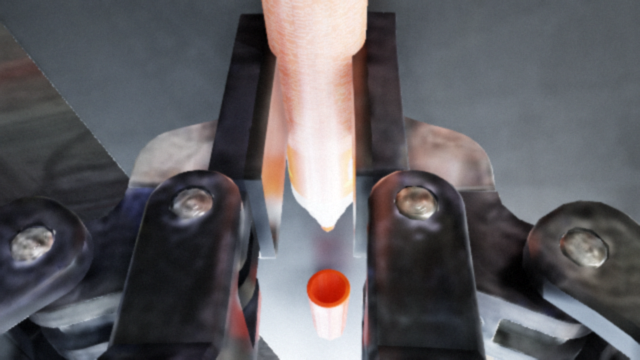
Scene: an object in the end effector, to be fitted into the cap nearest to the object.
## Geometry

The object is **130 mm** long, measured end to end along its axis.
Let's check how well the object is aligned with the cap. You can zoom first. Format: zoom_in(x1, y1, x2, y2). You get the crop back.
zoom_in(200, 110, 450, 360)
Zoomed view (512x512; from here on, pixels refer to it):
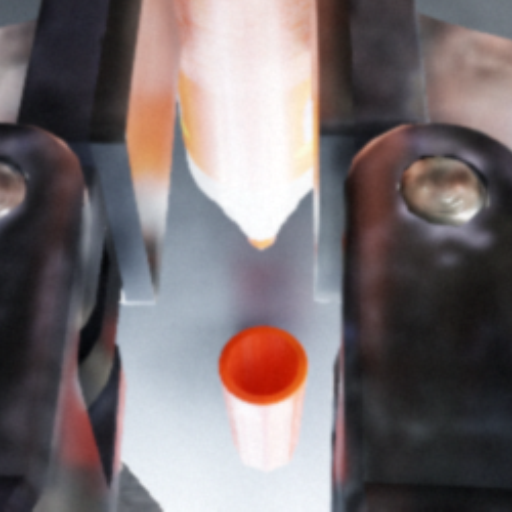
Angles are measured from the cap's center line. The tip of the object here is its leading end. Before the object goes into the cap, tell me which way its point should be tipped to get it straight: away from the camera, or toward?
Toward
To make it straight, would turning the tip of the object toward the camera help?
Yes
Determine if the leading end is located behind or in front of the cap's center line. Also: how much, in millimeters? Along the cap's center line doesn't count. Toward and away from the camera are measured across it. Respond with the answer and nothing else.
4.6 mm in front
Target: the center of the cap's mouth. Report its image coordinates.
[263, 363]
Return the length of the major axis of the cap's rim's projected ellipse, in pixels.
71
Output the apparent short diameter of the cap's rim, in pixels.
62
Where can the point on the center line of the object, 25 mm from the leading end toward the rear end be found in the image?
[256, 152]
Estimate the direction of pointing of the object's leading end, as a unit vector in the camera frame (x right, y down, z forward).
[0.04, 0.50, 0.87]
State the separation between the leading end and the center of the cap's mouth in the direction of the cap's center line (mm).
39.2
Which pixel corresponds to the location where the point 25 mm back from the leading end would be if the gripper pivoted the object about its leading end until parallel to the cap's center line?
[258, 120]
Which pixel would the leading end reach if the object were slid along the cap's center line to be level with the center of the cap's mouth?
[266, 389]
